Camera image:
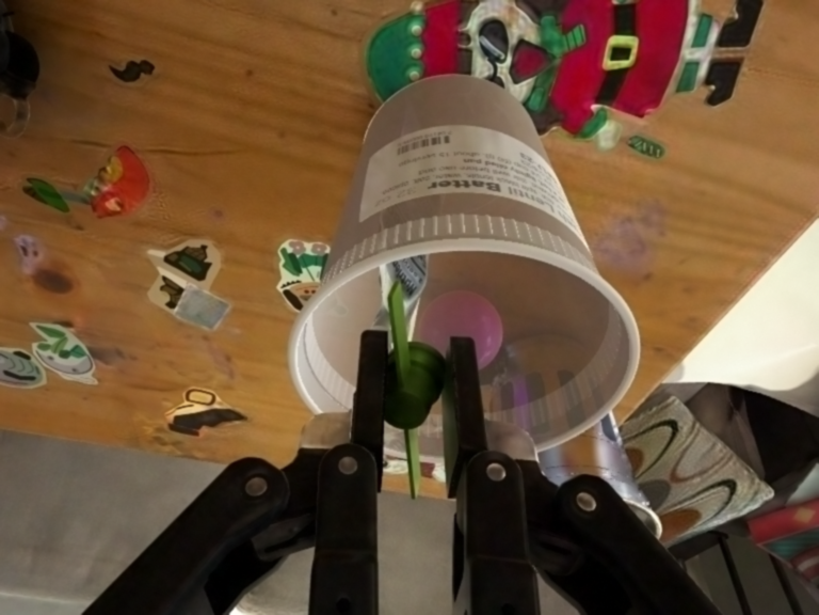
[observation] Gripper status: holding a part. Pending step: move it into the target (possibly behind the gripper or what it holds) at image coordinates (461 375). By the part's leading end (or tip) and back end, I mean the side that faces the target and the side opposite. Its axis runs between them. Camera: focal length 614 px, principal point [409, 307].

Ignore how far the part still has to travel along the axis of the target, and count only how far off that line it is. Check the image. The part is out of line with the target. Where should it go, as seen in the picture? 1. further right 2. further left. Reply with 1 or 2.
1
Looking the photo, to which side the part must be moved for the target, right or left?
Right
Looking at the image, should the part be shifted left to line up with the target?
No
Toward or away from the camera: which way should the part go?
Away from the camera
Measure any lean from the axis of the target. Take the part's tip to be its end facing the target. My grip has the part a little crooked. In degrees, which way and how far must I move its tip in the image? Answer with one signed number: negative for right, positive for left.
9°
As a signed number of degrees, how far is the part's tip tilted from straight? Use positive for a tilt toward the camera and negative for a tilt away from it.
-16°
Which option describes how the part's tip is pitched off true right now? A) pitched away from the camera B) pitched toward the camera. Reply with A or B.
A
